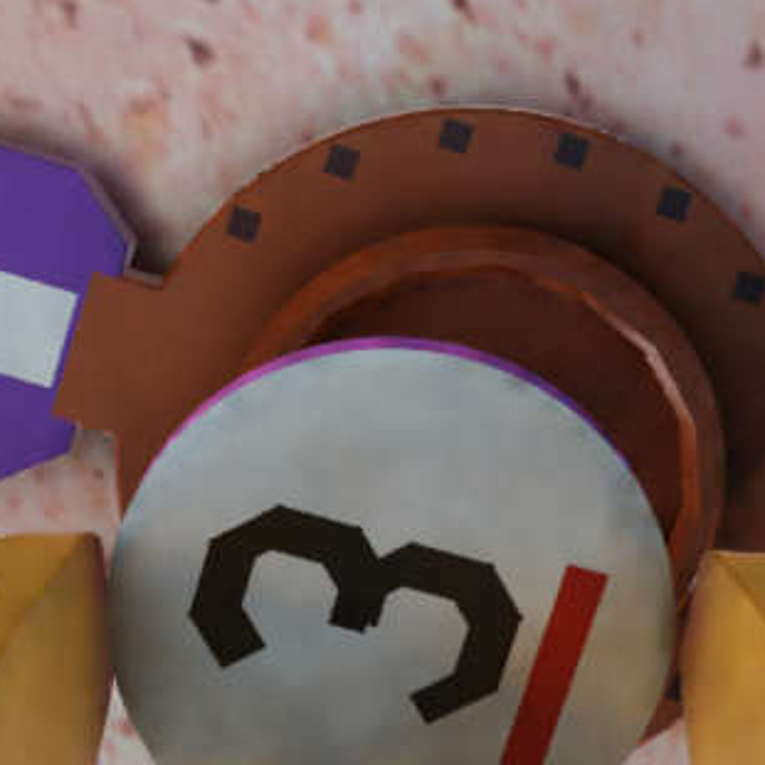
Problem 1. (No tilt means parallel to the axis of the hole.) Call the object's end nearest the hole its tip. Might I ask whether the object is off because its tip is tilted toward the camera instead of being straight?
Yes
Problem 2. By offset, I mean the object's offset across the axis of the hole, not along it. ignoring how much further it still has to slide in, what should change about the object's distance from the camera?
make it farther
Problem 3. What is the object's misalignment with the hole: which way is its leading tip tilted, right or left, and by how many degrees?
Right, 2 degrees
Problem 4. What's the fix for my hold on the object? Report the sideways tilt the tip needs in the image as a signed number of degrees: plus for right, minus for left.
-2°
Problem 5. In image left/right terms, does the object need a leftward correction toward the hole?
No
